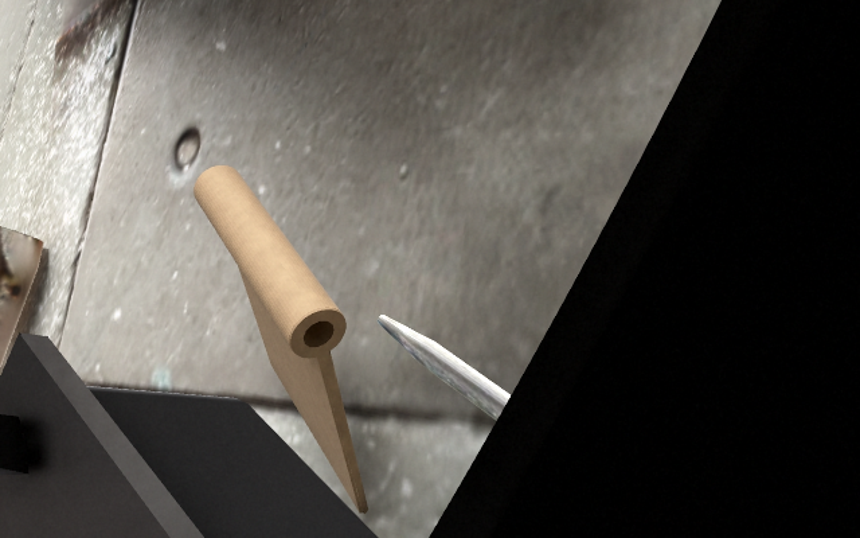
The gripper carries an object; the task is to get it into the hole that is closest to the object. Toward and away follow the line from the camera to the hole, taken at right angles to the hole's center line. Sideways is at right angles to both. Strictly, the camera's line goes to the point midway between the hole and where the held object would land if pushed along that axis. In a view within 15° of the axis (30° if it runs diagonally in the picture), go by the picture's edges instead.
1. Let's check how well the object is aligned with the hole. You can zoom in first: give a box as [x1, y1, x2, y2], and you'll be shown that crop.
[240, 180, 480, 420]
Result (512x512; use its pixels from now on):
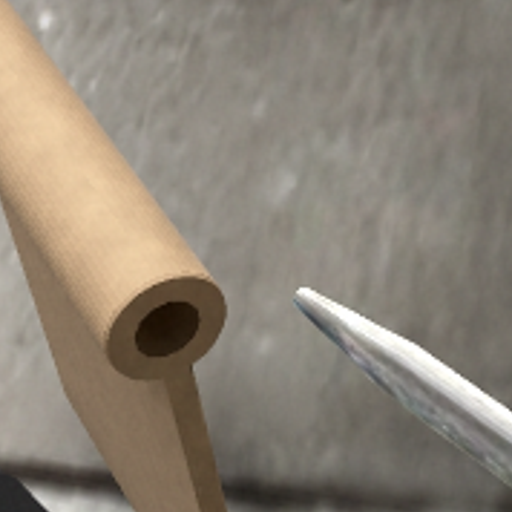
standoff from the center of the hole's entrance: 1.5 mm
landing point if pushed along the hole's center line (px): (293, 287)
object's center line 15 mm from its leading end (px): (412, 377)
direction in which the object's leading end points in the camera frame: [-0.69, -0.44, 0.58]
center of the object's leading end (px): (300, 296)
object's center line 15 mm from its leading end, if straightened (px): (380, 398)
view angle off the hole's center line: 46.8°
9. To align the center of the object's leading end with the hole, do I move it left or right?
left
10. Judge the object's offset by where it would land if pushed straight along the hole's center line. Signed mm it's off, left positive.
-11.5 mm
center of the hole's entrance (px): (167, 329)
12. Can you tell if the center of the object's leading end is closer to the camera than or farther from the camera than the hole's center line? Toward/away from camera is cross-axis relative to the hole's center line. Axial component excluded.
farther
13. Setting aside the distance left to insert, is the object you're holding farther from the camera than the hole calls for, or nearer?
Farther
